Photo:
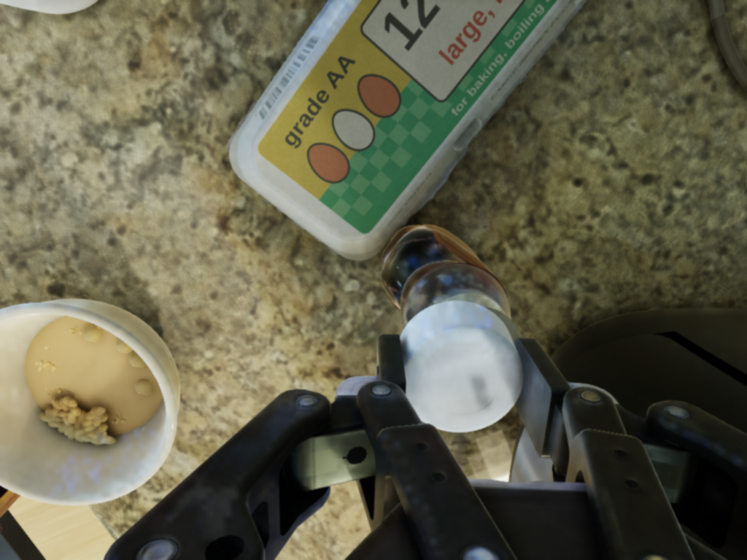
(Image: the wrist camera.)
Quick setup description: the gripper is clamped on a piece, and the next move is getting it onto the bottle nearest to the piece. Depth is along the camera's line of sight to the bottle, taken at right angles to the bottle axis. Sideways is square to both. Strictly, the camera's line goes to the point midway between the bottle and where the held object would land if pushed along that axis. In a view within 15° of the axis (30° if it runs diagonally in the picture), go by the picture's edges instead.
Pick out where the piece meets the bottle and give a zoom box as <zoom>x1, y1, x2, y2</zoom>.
<zoom>290, 200, 570, 480</zoom>
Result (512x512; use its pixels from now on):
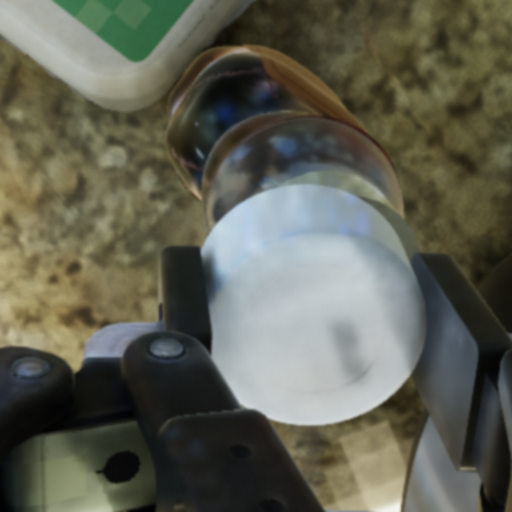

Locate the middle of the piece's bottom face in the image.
(300, 282)

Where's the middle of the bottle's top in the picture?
(338, 273)

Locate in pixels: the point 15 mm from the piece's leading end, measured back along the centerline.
(310, 321)

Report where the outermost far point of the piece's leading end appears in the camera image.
(344, 365)

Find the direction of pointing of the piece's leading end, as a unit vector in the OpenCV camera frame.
[0.03, -0.31, 0.95]

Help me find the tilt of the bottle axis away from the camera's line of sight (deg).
28°

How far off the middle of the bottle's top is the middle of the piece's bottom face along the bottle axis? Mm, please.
15.9 mm

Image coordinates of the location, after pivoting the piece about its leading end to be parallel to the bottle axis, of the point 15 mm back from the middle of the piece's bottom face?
(317, 319)

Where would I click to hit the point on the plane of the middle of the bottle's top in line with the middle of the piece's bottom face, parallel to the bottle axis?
(285, 250)

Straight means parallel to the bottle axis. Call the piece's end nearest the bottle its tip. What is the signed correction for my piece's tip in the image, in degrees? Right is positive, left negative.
-4°

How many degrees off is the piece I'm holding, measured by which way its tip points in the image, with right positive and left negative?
4°

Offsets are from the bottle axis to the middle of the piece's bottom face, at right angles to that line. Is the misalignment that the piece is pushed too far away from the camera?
No

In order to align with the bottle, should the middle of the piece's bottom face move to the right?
yes

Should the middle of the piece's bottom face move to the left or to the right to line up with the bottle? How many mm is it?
right, 7.8 mm
